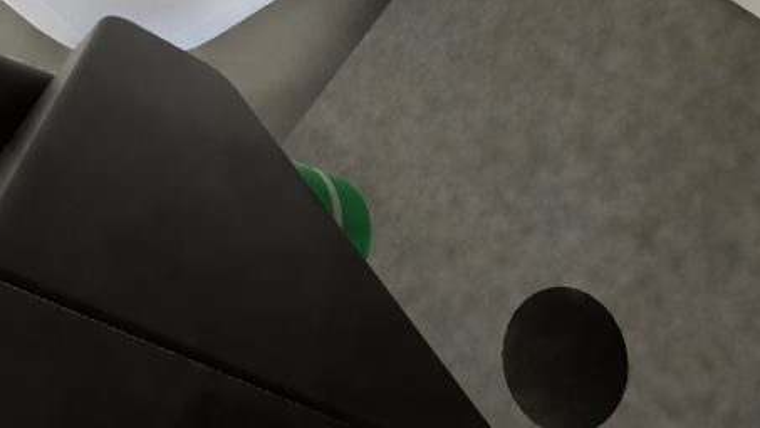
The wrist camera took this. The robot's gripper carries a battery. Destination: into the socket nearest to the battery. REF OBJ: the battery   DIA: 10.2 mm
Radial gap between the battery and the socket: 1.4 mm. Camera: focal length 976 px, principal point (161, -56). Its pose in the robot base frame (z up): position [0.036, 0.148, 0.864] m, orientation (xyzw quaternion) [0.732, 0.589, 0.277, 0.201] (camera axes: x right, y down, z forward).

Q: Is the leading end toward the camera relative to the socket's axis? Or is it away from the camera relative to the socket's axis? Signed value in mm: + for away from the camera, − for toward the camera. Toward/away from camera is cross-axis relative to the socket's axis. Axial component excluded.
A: 0.9

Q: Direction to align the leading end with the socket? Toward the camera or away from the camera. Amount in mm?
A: 0.9 mm toward

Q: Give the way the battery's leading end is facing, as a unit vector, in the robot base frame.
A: [0.72, 0.70, -0.01]

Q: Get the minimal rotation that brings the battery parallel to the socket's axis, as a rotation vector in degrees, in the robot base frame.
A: [1, -1, 0]

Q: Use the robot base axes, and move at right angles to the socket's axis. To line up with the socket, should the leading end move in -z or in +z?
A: +z

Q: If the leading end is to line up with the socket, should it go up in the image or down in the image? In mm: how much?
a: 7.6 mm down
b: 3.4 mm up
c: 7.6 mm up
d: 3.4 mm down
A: d
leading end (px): (328, 242)
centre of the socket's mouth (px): (561, 358)
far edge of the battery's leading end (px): (286, 230)
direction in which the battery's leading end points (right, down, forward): [0.79, 0.37, 0.49]

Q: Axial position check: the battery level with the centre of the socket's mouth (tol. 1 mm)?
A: no
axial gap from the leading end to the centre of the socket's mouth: 31.8 mm
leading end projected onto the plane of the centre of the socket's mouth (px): (560, 319)
